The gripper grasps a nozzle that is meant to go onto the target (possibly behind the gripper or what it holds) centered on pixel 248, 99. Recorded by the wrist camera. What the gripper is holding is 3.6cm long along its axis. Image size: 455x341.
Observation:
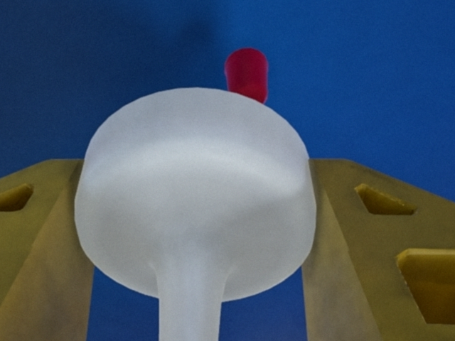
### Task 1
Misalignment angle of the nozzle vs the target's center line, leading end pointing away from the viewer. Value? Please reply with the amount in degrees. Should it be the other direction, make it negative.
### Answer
2

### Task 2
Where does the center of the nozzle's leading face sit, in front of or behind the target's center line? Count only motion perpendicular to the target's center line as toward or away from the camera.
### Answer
in front

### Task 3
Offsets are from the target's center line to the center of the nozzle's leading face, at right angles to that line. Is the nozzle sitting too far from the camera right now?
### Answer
No

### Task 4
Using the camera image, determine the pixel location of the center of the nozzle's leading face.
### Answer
[195, 179]

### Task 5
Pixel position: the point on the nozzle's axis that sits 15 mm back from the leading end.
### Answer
[191, 262]

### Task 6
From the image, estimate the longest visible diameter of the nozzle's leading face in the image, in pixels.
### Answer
225

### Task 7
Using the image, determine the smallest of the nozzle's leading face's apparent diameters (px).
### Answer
162

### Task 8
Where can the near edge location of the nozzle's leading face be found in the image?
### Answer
[187, 86]

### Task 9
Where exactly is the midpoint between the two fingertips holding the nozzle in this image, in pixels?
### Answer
[195, 183]

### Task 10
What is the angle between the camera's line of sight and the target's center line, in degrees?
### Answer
38

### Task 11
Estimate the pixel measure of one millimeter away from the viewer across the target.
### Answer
4.3

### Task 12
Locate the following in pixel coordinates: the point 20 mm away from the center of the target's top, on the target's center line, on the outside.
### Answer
[254, 176]

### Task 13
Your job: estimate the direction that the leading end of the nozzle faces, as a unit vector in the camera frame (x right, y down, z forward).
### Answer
[0.08, -0.71, 0.70]

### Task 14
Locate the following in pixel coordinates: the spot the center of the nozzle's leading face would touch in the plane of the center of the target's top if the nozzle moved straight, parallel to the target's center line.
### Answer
[197, 66]
